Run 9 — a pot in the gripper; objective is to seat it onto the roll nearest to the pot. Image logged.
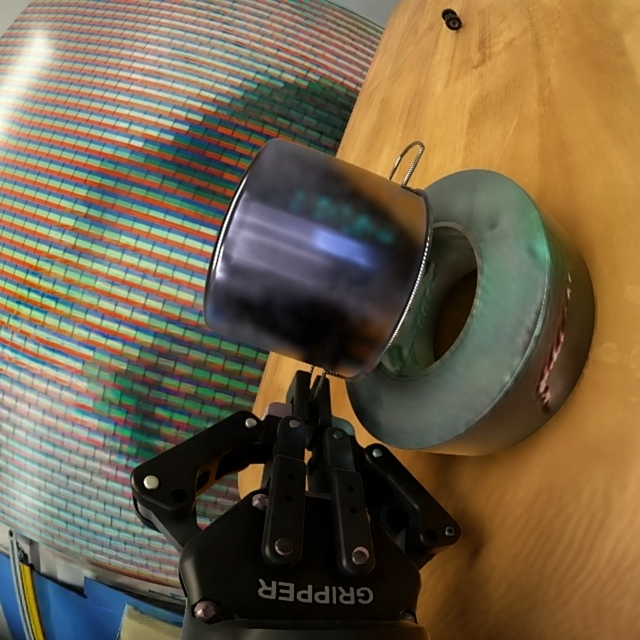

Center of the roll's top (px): (417, 297)
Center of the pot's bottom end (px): (379, 283)
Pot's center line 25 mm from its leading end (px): (329, 264)
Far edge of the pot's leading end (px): (360, 274)
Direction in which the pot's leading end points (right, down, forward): [0.93, 0.33, 0.15]
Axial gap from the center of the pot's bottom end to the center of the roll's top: 18.9 mm
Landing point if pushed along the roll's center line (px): (410, 297)
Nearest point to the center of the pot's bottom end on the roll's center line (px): (386, 283)
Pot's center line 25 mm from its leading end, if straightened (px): (332, 263)
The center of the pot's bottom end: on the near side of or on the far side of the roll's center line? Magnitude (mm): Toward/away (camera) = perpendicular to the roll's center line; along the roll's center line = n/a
5.6 mm to the far side
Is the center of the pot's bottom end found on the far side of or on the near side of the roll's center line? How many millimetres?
5.6 mm to the far side
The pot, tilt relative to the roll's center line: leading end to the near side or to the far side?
Near side
